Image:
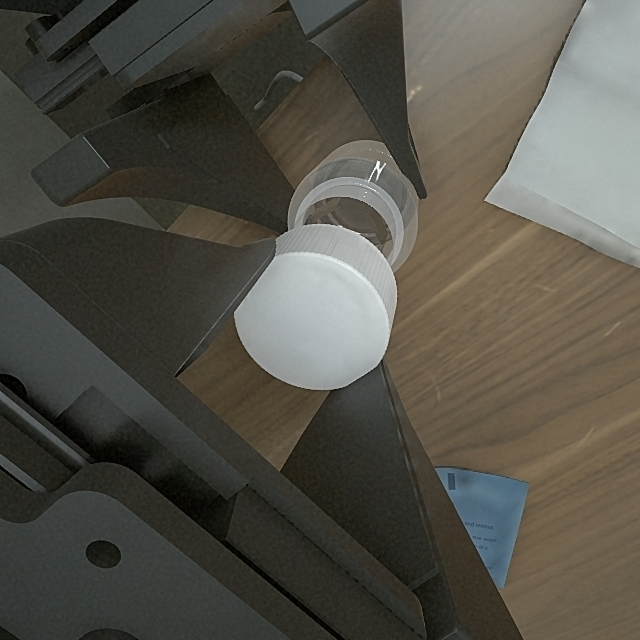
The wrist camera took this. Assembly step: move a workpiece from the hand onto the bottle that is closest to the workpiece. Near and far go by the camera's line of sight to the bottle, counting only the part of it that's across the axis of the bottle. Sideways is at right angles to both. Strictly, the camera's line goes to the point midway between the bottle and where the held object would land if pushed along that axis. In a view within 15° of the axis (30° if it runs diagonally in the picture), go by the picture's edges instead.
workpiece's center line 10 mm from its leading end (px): (316, 310)
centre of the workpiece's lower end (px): (325, 291)
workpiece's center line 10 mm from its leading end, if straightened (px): (318, 307)
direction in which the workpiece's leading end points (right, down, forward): [0.21, -0.50, 0.84]
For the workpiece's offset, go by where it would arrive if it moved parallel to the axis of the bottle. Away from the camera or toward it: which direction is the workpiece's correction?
Toward the camera.
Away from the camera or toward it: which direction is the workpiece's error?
Away from the camera.
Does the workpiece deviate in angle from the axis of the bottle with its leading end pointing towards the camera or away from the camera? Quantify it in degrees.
towards, 5 degrees
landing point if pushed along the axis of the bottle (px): (341, 252)
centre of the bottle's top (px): (342, 246)
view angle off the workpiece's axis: 30 degrees
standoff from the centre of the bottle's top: 32.1 mm
